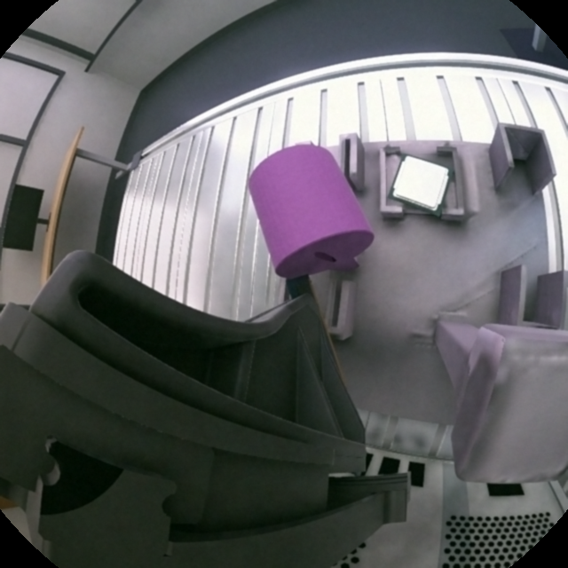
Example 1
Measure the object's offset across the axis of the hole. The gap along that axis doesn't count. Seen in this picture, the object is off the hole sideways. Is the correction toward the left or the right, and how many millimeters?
Toward the right, 18 mm

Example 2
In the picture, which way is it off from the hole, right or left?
left

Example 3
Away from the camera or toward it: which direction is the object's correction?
Toward the camera.

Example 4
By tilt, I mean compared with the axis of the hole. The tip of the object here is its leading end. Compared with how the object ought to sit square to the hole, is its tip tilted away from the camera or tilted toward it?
Toward it

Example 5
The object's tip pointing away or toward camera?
toward

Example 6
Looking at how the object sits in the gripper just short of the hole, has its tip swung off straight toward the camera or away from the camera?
Its tip has swung 13° toward the camera.
